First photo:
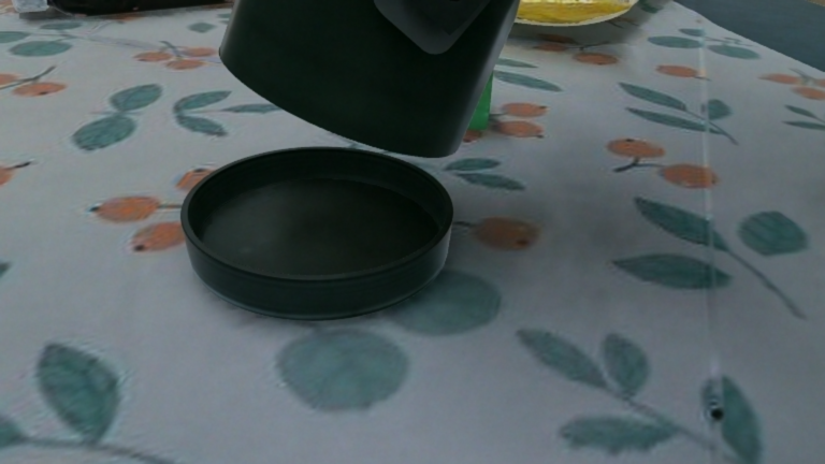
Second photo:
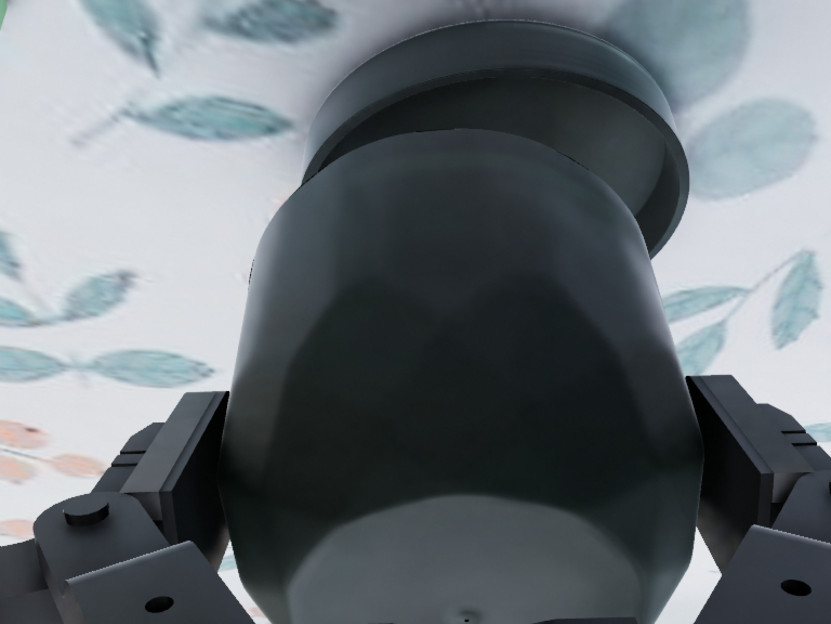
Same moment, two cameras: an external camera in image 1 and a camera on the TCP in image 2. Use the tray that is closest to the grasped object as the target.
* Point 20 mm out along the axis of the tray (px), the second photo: (499, 293)
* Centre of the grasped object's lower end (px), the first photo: (344, 94)
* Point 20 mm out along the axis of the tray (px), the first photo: (318, 142)
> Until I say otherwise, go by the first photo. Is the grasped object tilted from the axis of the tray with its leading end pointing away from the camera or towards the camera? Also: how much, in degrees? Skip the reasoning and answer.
3° towards
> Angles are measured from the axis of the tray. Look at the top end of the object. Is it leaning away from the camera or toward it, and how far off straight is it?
Away from the camera, 3 degrees
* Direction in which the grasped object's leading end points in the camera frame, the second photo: [0.00, -0.58, 0.82]
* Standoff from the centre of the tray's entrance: 31 mm
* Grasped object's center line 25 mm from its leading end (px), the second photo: (455, 402)
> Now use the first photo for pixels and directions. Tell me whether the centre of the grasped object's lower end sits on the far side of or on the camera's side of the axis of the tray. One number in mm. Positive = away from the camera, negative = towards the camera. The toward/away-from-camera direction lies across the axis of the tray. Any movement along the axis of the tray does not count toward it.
11
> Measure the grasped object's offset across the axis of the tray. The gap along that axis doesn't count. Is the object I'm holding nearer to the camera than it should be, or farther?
It's farther than it should be.
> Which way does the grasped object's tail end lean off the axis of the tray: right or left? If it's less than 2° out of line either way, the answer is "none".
Right
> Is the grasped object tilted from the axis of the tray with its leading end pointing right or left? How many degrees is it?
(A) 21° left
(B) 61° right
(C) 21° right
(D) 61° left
A
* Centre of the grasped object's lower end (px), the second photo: (450, 316)
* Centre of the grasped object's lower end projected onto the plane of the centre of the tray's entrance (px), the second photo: (443, 192)
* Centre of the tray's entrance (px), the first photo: (320, 201)
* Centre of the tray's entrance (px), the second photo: (492, 217)
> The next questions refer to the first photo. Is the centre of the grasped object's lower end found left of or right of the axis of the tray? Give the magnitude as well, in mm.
8 mm right
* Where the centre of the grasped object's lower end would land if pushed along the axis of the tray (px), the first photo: (345, 184)
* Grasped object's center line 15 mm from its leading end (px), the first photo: (362, 48)
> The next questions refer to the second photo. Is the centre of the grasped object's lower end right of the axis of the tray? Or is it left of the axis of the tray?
Left
